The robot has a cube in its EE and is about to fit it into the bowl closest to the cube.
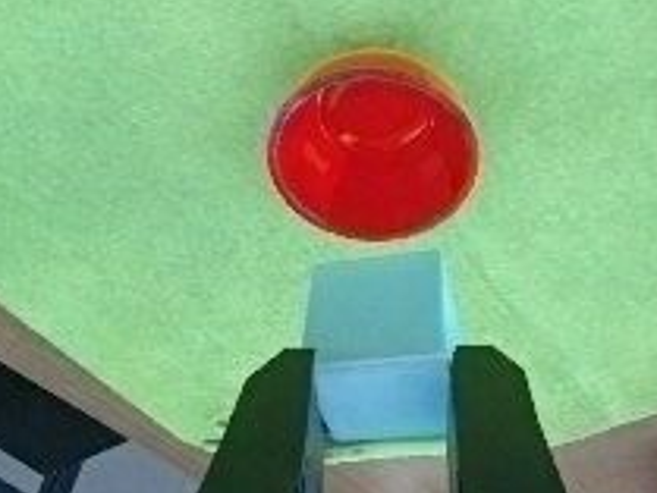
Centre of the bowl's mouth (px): (371, 163)
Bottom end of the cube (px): (387, 295)
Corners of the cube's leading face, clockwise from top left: (310, 262), (440, 246), (459, 325), (341, 337)
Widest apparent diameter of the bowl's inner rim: 191 px
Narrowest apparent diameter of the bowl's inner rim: 154 px
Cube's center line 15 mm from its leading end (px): (385, 360)
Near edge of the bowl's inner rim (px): (376, 79)
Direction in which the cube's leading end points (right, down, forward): [0.08, -0.65, 0.75]
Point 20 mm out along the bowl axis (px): (366, 222)
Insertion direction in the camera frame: [0.10, -0.60, 0.79]
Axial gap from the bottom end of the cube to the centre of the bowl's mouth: 31.8 mm
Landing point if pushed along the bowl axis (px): (392, 193)
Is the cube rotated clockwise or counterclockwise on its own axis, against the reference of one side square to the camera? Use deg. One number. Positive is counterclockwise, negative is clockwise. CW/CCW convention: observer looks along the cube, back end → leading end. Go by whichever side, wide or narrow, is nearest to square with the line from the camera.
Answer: 13
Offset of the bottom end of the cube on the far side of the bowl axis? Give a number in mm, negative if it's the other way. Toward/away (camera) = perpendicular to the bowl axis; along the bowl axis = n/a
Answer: 7.9
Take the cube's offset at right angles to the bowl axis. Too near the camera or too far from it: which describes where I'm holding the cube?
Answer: Too far from it.
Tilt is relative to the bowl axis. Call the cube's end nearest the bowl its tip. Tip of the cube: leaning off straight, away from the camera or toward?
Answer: Toward
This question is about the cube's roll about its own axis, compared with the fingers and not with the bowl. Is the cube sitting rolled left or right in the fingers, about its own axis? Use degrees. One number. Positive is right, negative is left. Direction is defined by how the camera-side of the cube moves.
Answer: -10
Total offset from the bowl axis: 9.5 mm
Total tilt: 4 degrees
